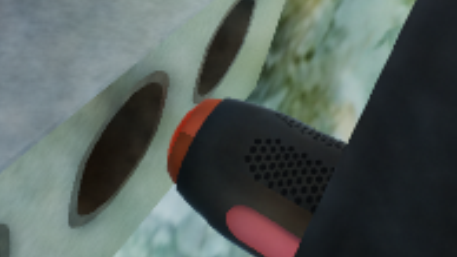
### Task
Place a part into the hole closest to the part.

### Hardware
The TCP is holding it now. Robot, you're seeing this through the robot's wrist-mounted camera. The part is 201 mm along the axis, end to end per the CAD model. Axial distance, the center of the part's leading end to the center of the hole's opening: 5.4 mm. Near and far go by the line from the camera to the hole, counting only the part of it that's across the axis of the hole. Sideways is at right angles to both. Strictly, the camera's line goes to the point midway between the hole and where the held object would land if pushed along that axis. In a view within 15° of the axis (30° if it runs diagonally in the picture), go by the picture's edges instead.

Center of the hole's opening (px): (122, 147)
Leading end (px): (179, 130)
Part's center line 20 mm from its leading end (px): (257, 174)
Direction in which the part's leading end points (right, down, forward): [-0.86, -0.42, 0.28]
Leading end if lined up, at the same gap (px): (144, 160)
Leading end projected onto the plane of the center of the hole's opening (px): (159, 119)
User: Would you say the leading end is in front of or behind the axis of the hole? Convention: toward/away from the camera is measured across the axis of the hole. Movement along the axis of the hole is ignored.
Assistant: Behind
